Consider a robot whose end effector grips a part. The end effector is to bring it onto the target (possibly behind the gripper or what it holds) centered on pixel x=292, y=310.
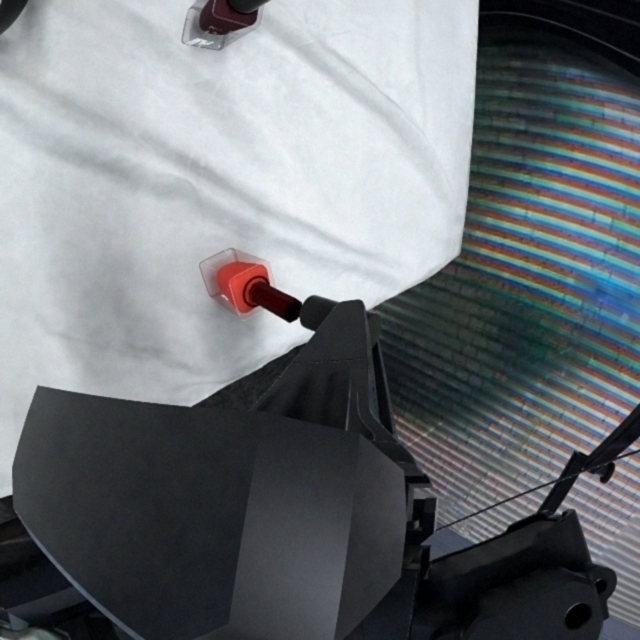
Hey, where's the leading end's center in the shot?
(311, 311)
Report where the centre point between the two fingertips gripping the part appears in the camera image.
(355, 313)
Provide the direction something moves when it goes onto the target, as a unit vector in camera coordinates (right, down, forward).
[-0.68, -0.35, 0.64]
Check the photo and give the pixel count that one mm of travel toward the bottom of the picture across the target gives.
2.1
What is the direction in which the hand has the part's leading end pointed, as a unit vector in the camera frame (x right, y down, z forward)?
[-0.76, -0.27, 0.59]
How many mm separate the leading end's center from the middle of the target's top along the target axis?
6 mm
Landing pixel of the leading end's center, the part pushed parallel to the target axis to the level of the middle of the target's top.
(302, 307)
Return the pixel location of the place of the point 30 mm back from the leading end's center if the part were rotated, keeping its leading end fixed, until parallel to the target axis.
(358, 335)
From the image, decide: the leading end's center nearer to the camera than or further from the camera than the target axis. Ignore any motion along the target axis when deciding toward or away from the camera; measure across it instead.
further
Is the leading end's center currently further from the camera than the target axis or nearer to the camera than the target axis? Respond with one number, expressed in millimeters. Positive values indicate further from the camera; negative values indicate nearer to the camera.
5
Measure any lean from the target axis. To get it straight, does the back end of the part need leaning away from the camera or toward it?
Toward the camera
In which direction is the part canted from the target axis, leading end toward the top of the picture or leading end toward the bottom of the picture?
down
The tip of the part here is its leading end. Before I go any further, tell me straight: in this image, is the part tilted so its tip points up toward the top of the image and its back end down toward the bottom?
No
